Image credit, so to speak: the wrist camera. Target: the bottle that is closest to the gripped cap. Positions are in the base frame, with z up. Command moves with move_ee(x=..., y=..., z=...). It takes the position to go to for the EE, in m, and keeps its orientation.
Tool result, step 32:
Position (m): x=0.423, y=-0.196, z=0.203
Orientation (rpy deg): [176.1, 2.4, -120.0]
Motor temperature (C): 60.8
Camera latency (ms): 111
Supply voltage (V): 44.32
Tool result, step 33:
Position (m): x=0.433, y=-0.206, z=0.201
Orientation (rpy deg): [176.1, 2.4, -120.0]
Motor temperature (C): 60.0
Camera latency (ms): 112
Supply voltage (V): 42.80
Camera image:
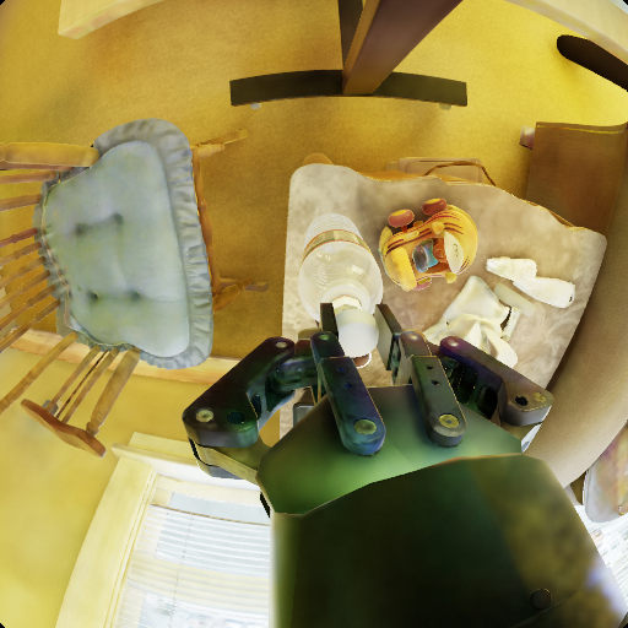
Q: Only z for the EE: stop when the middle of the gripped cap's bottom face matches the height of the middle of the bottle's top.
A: move_ee(x=0.433, y=-0.206, z=0.188)
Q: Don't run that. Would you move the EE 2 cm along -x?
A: move_ee(x=0.413, y=-0.206, z=0.201)
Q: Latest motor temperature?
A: 60.0 C
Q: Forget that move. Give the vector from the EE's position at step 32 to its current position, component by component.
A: x=0.010, y=-0.010, z=-0.002
